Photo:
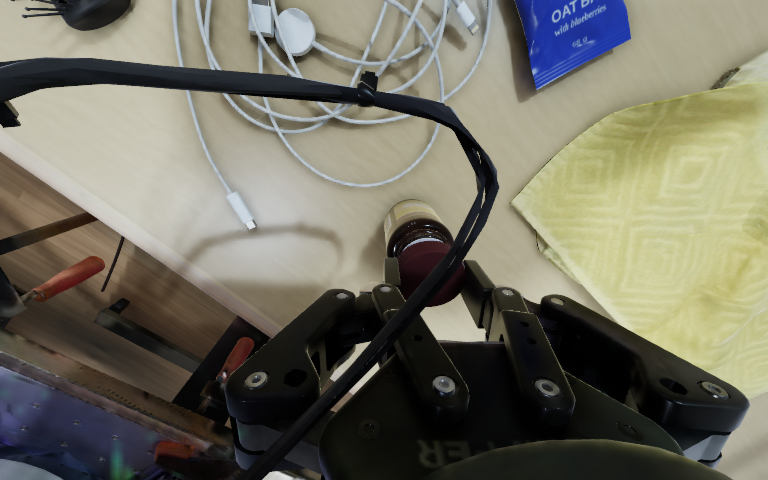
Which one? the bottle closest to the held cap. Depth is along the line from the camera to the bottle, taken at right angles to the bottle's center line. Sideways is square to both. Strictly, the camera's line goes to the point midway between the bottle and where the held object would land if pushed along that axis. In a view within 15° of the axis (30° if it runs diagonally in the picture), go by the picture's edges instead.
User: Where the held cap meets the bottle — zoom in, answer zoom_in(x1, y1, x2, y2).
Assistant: zoom_in(380, 220, 490, 330)
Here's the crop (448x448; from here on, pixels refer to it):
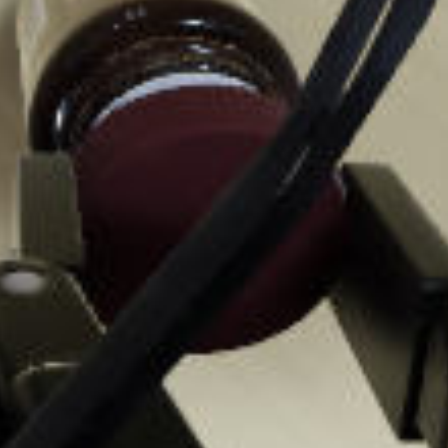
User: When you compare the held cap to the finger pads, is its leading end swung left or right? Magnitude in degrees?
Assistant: Hard to tell from this view: somewhere between 8° left and 27° right. A closer look or another angle would help.
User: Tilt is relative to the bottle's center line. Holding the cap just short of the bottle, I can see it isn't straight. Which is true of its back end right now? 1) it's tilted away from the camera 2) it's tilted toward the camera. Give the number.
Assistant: 1
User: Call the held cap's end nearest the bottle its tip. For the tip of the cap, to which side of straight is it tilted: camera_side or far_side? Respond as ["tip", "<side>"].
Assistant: ["tip", "camera_side"]
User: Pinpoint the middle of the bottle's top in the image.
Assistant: (189, 185)
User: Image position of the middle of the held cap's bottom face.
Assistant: (195, 202)
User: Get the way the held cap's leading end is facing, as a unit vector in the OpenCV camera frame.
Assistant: [0.00, -0.53, 0.85]
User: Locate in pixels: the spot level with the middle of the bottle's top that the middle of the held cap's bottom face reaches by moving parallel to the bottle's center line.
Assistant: (189, 186)
